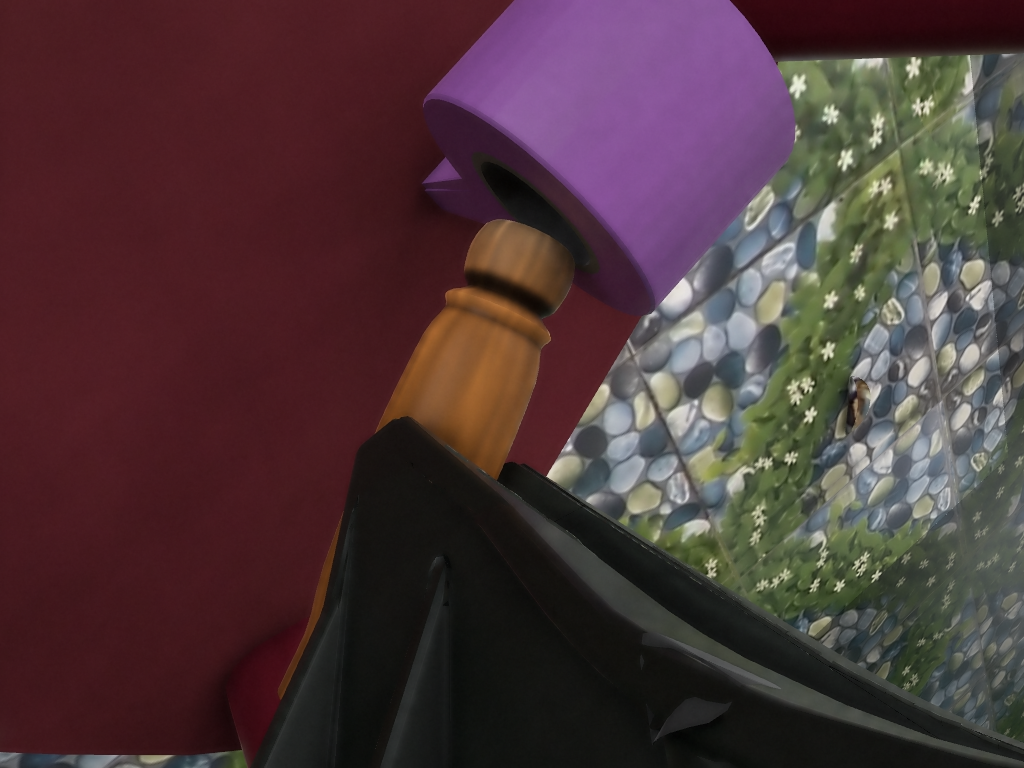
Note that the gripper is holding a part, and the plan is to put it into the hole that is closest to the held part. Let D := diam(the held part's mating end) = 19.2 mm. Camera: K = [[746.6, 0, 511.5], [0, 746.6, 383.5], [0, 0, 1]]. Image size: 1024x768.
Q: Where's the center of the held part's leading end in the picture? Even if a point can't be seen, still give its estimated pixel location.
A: (532, 240)
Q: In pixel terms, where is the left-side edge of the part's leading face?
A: (487, 217)
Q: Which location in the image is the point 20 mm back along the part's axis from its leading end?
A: (484, 346)
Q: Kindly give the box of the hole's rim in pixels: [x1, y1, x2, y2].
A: [480, 161, 590, 265]
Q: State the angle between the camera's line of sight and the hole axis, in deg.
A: 77
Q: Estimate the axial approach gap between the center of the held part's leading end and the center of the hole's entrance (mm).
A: 2.3
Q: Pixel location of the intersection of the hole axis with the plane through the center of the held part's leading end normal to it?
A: (525, 225)
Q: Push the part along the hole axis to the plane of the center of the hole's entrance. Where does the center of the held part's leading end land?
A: (541, 230)
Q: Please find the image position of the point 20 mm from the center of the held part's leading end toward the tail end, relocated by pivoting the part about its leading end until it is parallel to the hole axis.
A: (454, 327)
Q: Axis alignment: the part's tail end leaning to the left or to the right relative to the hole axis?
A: right
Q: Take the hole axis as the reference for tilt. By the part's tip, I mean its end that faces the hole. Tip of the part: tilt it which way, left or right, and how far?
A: 17° to the right
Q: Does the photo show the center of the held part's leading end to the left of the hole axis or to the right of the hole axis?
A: right
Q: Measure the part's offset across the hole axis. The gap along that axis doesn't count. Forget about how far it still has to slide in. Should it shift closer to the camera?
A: Yes
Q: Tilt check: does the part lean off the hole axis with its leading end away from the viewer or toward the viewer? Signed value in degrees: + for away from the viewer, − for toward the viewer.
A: +7
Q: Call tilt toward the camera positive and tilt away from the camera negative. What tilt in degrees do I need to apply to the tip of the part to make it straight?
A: +7°
